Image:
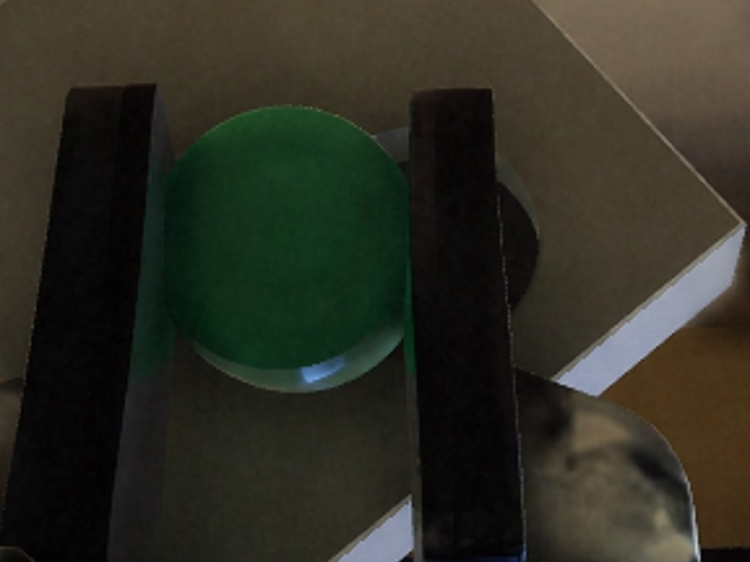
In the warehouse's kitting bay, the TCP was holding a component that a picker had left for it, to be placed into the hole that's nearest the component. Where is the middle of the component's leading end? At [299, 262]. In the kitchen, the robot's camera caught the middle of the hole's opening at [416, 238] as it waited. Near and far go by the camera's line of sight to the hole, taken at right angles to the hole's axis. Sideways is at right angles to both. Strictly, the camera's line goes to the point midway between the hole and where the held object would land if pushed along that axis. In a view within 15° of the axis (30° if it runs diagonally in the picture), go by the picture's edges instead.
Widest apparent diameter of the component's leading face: 260 px
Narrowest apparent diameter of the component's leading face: 251 px
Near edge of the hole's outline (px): [468, 348]
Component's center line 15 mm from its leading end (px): [280, 230]
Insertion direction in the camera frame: [0.10, 0.47, 0.88]
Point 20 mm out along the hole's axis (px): [392, 166]
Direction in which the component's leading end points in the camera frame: [0.02, 0.35, 0.94]
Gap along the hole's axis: 11.6 mm
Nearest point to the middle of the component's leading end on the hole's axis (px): [403, 199]
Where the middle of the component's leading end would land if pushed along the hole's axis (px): [319, 297]
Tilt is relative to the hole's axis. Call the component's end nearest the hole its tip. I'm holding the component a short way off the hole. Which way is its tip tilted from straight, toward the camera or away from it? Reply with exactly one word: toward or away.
away
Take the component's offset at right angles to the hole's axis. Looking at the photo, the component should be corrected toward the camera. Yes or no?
No
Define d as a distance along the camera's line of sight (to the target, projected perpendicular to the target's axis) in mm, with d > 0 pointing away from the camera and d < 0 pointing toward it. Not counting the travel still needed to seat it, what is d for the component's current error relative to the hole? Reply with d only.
-1.2
